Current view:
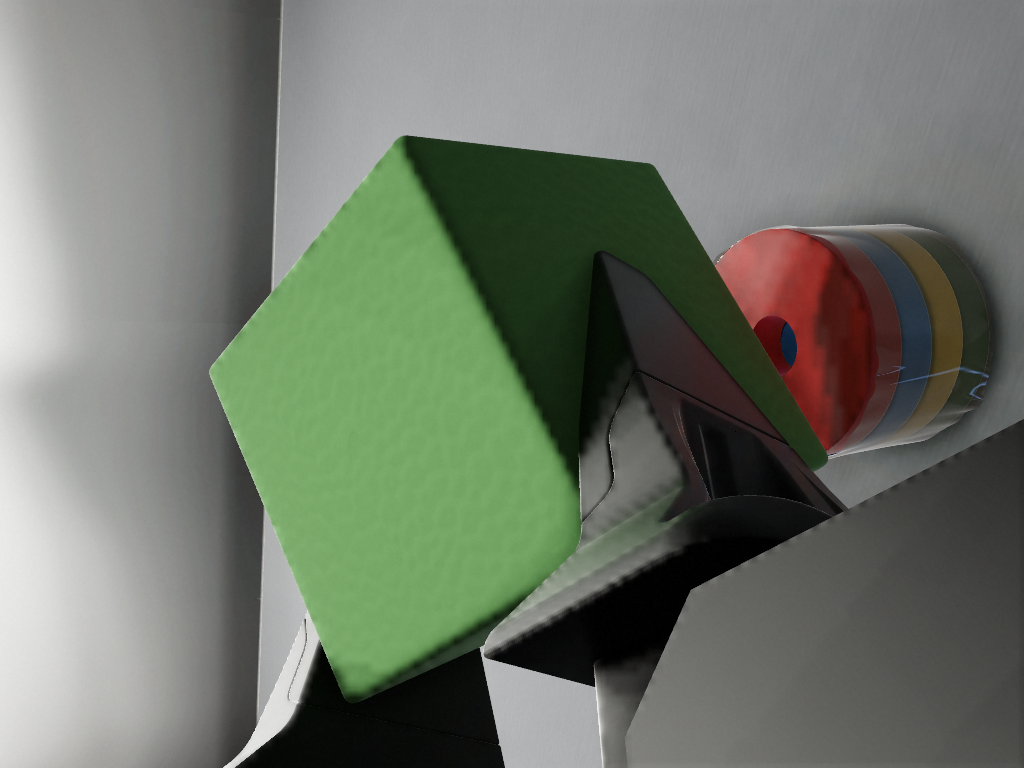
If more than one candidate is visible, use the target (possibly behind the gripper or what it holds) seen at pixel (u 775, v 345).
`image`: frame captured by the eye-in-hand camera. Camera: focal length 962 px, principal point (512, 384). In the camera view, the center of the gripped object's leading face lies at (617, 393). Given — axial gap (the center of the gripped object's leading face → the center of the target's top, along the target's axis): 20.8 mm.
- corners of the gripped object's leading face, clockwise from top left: (456, 343), (654, 160), (835, 460), (584, 599)
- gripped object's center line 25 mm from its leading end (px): (532, 409)
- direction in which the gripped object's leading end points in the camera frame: [0.66, -0.11, 0.74]
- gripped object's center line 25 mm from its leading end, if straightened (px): (503, 408)
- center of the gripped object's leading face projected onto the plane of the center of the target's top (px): (700, 381)

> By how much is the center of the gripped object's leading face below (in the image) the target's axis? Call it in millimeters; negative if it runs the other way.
5.0

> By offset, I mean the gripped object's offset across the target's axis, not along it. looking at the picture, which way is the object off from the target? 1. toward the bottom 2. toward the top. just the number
1

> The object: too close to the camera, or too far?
Too far

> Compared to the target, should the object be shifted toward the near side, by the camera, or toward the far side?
Toward the near side, 21.0 mm.

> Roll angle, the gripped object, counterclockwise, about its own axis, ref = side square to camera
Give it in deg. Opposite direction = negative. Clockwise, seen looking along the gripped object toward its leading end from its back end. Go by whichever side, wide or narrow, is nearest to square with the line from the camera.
21

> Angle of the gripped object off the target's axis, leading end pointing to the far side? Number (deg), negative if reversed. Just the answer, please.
17
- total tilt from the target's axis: 17 degrees
